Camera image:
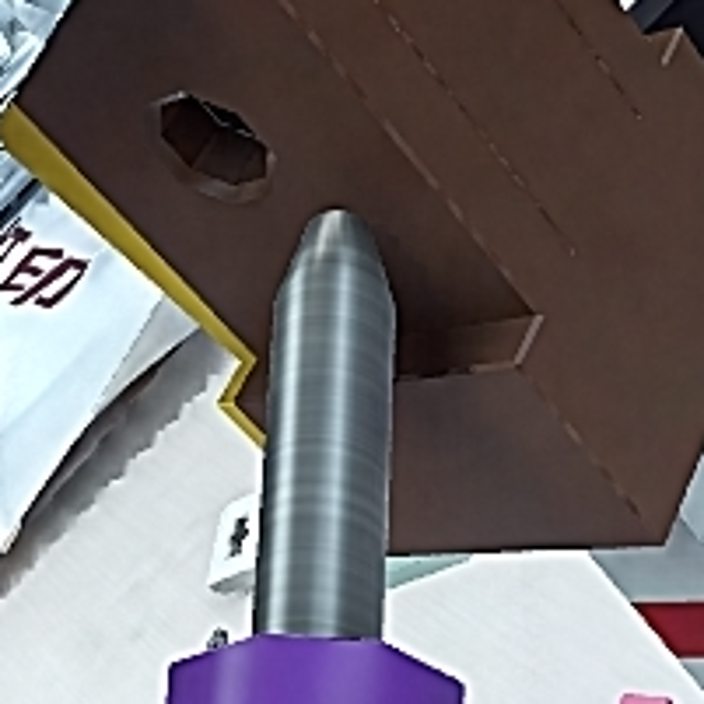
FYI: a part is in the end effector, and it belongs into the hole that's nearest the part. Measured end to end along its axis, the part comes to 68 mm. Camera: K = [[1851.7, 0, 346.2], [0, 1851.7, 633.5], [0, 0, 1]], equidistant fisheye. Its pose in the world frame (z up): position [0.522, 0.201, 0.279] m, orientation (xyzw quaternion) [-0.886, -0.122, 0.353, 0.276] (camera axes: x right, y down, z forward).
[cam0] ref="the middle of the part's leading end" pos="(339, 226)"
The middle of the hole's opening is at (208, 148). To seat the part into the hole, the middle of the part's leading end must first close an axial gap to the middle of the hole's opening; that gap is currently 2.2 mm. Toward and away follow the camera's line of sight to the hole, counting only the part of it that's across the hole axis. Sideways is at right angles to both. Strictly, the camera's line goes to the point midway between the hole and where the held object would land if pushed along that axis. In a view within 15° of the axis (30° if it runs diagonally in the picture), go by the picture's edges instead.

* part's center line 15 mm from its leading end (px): (327, 442)
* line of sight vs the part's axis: 53°
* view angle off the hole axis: 55°
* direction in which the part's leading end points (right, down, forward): [0.04, -0.91, 0.41]
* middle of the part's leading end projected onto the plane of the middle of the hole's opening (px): (354, 199)
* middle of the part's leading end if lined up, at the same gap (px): (191, 173)
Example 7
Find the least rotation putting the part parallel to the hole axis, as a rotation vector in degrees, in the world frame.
[-15, 0, -16]
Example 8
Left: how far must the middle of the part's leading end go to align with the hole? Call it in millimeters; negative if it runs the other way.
9.3
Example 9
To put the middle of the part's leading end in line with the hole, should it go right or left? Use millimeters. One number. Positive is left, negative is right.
9.3
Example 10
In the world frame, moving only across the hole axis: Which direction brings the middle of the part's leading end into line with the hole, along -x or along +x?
-x
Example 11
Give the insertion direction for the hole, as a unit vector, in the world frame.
[0.00, 1.00, 0.00]
